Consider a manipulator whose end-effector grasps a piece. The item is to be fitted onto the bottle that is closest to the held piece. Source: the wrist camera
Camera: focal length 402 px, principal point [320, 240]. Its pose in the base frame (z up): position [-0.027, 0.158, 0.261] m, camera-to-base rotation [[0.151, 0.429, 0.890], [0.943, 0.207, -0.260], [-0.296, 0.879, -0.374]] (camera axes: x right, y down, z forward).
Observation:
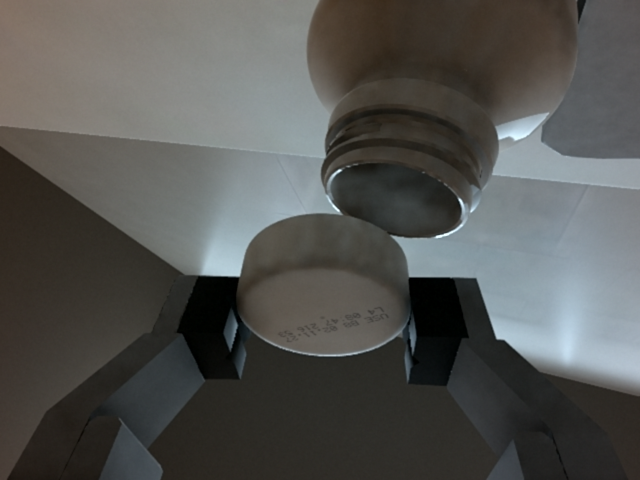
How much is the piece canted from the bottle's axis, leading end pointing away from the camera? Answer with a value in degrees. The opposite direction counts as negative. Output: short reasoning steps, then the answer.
If it were straight, the piece would be seen about 72° from end-on
It's seen about 52° from end-on
Its rear end leans 72 - 52 = 20° closer to the camera, so its leading end points farther from the camera
So: 20
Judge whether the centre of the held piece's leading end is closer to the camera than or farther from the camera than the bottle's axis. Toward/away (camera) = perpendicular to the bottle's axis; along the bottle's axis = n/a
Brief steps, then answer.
Leading end at [325, 270], bottle at [392, 205]
Gap along the axis ≈ 16.1 mm
Pushed straight on, it lands at [343, 213]
Its miss has a component of 21.2 px farther from the camera
Scale that way ≈ 1.97 px/mm
Offset = 21.2 / 1.97 = 10.8 mm
So: farther
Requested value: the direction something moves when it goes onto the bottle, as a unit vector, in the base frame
[0.00, 0.00, -1.00]
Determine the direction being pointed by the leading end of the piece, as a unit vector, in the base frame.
[0.30, -0.28, -0.91]
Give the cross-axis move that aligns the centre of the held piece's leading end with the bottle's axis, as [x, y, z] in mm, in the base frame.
[-8.6, 12.5, 0.0]
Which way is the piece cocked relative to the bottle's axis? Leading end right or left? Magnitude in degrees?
left, 12°
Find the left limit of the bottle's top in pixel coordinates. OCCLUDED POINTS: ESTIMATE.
[322, 185]
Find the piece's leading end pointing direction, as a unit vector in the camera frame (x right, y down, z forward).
[0.06, -0.73, 0.68]
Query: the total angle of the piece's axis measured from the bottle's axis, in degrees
24°
